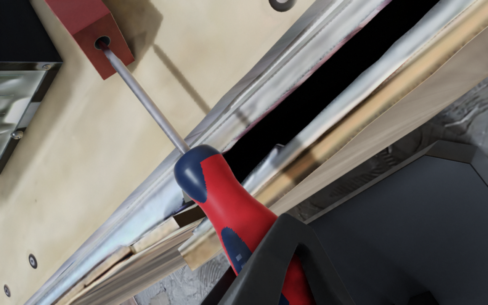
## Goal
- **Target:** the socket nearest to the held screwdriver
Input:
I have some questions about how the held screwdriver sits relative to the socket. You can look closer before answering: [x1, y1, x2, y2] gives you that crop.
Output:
[60, 0, 160, 100]
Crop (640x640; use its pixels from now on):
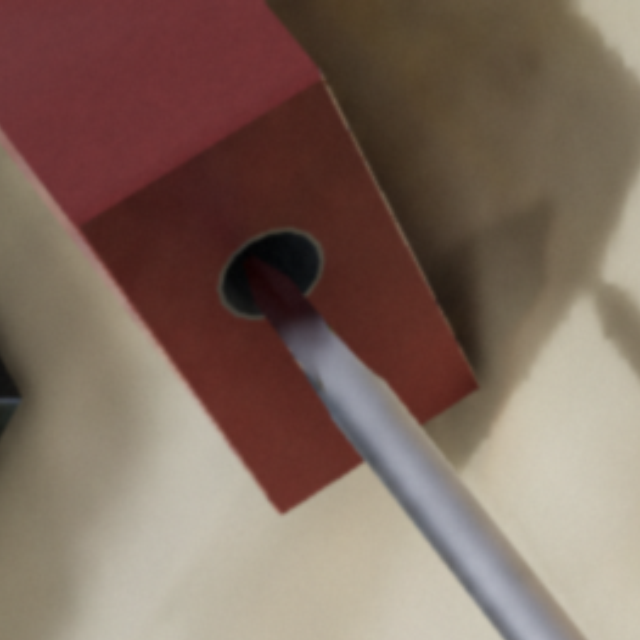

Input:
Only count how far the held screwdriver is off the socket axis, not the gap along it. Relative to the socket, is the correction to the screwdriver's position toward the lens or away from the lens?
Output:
Away from the lens

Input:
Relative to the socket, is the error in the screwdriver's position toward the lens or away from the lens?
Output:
Toward the lens

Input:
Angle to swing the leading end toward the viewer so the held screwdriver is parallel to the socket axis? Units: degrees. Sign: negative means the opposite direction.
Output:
-1

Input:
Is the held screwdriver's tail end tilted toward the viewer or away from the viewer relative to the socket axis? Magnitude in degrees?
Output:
Away, 1°

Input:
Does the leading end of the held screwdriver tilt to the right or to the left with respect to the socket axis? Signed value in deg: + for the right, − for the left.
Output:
0

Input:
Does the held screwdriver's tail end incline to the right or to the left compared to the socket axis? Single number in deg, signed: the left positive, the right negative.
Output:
0

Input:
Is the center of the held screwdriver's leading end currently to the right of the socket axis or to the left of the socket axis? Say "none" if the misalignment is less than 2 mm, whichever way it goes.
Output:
none

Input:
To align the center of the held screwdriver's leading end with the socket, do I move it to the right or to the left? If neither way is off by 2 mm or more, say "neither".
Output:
neither

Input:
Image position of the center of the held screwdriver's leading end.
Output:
(249,260)

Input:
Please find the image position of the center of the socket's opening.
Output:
(272,274)

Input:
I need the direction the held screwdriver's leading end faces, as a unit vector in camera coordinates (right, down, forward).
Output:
[-0.62, -0.74, 0.25]

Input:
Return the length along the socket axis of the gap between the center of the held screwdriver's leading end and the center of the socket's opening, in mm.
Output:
1 mm

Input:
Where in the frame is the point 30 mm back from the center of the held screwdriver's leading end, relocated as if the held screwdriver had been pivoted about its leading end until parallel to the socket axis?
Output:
(470,544)

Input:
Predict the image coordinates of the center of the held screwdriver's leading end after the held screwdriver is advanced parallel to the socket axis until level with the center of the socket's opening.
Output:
(242,252)

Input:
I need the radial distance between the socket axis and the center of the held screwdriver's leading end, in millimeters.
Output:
4 mm
